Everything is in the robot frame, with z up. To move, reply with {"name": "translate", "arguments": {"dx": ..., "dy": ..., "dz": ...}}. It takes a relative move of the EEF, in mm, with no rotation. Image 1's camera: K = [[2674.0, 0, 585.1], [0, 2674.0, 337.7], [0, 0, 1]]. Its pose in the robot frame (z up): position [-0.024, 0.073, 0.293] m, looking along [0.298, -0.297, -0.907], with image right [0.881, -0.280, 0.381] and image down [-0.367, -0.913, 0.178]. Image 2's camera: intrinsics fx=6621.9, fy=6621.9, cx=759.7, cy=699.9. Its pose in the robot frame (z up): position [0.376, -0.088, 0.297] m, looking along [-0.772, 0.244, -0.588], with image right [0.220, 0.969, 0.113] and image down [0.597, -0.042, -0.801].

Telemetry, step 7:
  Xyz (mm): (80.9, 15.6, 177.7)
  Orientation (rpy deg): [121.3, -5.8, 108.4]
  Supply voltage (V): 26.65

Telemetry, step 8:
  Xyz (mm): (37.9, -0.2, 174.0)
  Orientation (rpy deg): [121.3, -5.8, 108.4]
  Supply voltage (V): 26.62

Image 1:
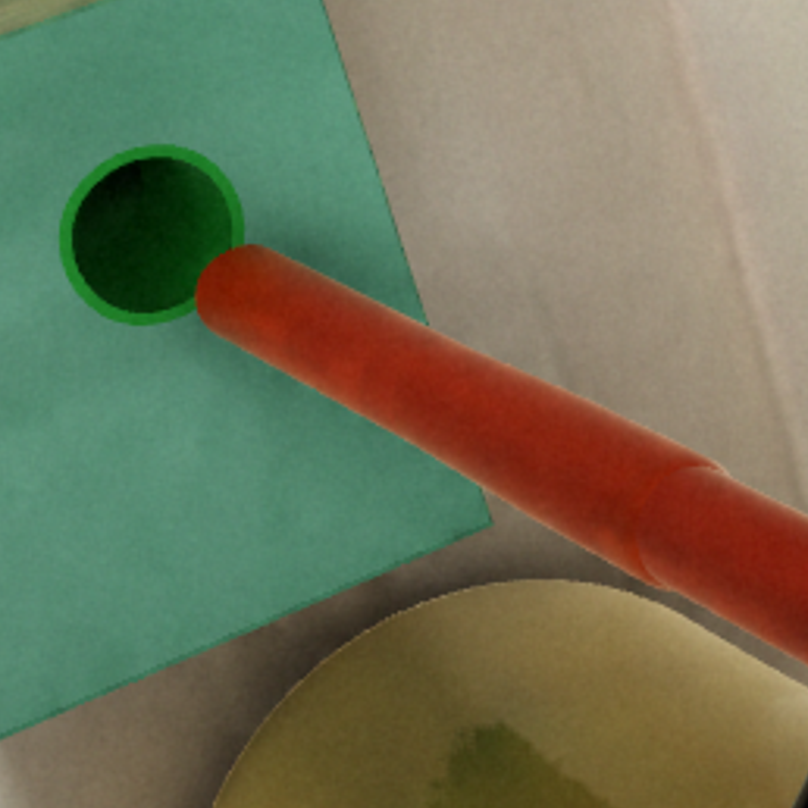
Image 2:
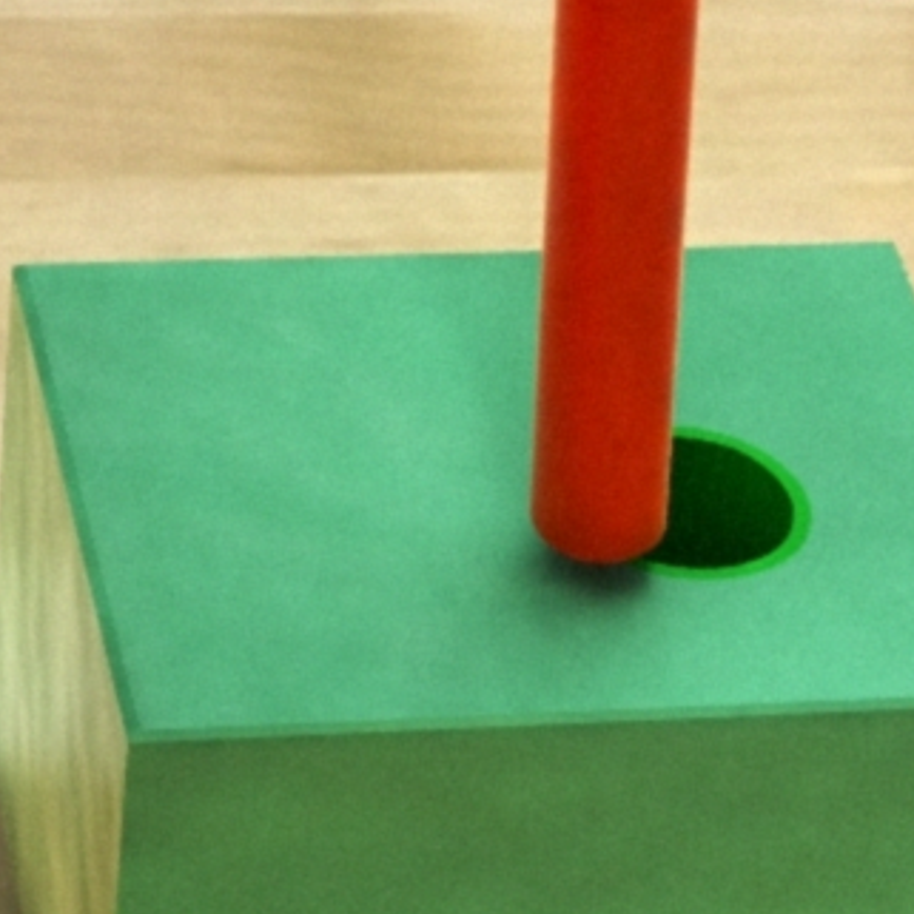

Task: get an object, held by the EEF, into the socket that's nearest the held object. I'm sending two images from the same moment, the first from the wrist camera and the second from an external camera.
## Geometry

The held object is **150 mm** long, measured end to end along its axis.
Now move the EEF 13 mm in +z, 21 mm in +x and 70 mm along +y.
{"name": "translate", "arguments": {"dx": 21.0, "dy": 70.0, "dz": 13.0}}
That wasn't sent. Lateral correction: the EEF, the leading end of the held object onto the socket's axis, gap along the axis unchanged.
{"name": "translate", "arguments": {"dx": -5.9, "dy": 7.6, "dz": 0.0}}
